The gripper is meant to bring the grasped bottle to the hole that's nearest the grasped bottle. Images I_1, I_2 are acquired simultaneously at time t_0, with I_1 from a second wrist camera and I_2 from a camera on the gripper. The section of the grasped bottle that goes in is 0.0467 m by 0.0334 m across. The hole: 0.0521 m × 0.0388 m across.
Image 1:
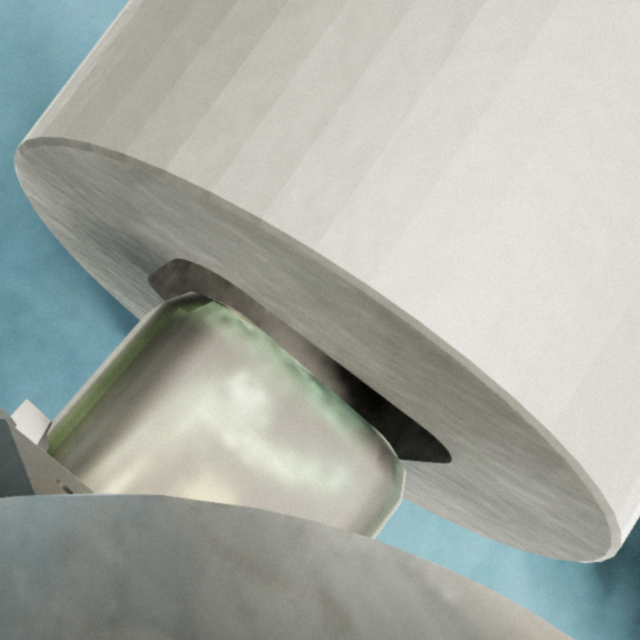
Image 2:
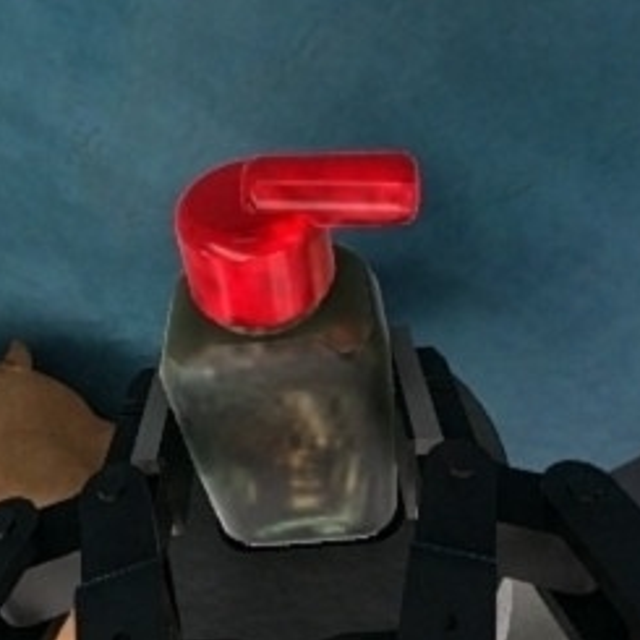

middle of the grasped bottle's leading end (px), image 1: [286, 381]
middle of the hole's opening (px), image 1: [292, 366]
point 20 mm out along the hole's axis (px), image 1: [221, 470]
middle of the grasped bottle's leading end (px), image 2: [307, 483]
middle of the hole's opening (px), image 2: [308, 476]
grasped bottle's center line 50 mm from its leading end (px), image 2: [283, 370]
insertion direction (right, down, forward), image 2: [0.22, 0.75, 0.62]
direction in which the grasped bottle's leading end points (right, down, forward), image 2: [0.14, 0.77, 0.63]
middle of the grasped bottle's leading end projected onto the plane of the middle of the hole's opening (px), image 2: [310, 489]
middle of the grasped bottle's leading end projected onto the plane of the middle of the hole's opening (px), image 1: [298, 363]
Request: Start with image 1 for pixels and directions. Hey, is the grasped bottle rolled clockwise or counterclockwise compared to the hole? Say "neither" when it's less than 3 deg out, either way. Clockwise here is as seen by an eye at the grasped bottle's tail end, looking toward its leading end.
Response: neither
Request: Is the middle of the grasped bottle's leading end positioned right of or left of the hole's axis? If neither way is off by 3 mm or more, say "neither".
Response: neither
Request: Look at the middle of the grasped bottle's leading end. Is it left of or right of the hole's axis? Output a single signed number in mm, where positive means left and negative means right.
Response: -0.6
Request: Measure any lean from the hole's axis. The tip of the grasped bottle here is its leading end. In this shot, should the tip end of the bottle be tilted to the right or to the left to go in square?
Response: It should be tilted to the left.
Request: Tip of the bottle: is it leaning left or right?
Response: Right.
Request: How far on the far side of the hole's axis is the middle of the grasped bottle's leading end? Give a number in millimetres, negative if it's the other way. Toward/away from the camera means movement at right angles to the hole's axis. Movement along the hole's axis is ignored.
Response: -3.8
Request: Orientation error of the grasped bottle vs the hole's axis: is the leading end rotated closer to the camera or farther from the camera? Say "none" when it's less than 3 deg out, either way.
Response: none
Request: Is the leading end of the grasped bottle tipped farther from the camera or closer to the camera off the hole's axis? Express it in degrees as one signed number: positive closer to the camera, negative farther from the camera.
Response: -1
